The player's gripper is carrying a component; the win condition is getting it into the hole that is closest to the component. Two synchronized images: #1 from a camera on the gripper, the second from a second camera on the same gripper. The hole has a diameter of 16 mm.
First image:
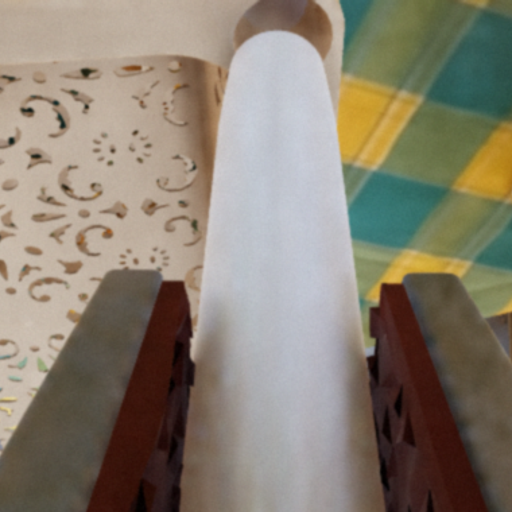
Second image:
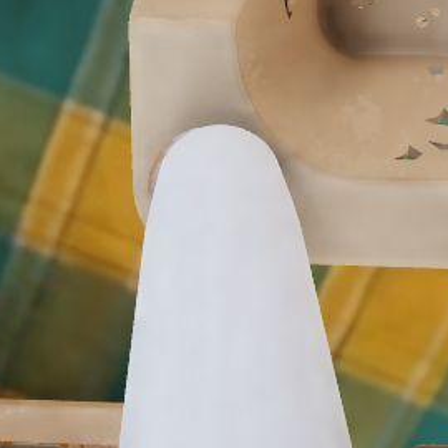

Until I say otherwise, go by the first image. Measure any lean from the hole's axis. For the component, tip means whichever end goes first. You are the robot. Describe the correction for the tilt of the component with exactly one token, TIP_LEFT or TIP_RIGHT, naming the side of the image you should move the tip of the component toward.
TIP_LEFT

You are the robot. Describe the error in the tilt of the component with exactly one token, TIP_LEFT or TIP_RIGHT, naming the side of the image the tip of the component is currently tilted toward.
TIP_RIGHT

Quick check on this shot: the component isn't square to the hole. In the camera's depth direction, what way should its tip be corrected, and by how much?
Toward the camera, 8.8°

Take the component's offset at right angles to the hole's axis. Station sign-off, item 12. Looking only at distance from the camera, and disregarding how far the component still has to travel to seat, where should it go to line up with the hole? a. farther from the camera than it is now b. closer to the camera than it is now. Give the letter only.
b

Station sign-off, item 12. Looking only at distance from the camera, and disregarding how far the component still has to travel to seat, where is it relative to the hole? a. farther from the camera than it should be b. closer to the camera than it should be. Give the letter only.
a

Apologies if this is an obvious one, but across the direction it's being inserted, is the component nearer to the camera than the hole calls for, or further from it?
further

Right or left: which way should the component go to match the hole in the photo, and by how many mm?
Right, 2.1 mm

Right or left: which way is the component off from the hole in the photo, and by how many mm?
Left, 2.1 mm
